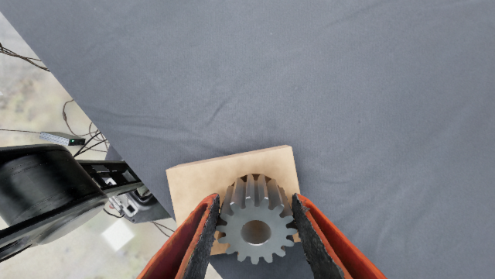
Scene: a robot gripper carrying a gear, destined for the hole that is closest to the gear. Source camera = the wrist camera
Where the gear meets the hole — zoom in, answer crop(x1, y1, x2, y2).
crop(190, 130, 310, 250)
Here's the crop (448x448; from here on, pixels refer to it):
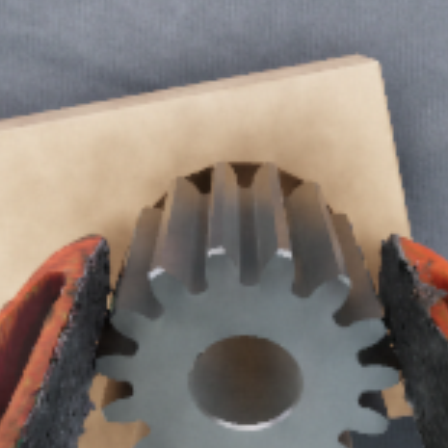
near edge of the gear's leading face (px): (239,158)
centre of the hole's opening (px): (241,270)

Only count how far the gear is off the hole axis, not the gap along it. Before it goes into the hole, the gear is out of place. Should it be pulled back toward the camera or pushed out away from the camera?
Pushed out

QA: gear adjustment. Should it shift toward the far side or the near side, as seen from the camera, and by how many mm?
Far side, 6 mm

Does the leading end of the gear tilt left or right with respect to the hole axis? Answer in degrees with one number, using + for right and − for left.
-0.3
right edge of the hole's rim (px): (352,269)
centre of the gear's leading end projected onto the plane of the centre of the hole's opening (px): (241,242)
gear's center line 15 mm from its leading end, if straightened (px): (243,308)
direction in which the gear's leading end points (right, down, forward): [0.03, -0.24, 0.97]
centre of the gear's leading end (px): (242,265)
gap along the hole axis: 10 mm

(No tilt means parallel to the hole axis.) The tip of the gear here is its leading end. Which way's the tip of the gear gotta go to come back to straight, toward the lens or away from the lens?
Away
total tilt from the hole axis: 12.0°
